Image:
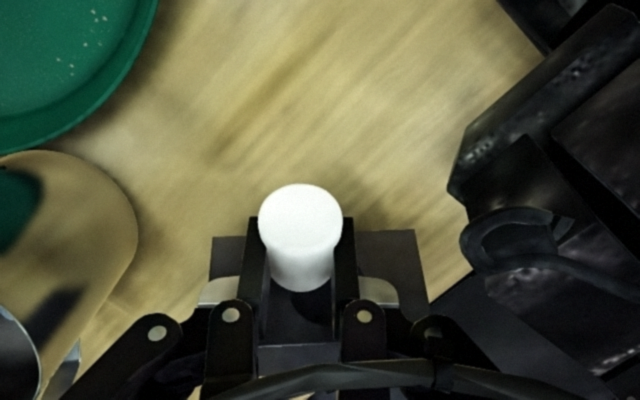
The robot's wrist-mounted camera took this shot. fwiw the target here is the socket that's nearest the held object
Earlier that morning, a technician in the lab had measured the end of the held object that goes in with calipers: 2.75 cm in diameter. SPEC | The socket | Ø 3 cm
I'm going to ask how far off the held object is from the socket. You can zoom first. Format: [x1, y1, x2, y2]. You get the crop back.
[150, 160, 390, 400]
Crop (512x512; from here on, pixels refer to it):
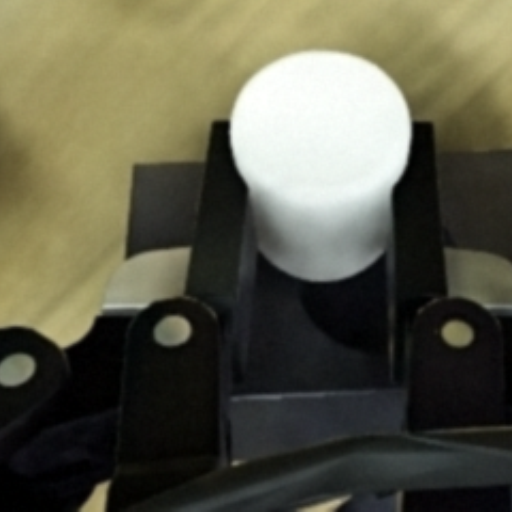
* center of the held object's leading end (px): (322, 215)
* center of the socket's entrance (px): (378, 270)
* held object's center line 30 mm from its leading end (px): (320, 126)
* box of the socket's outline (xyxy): [293, 196, 462, 352]
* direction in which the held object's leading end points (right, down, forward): [-0.02, 0.57, 0.82]
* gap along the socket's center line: 0.0043 m
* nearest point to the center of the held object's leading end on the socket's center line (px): (379, 260)
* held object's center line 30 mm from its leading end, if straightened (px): (319, 126)
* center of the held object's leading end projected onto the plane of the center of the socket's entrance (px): (323, 226)

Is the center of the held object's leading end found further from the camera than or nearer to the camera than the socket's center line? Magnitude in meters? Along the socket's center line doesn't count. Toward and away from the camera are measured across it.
further, 0.0086 m

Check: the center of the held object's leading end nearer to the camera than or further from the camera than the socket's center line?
further

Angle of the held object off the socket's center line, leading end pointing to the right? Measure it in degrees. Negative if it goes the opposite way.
0
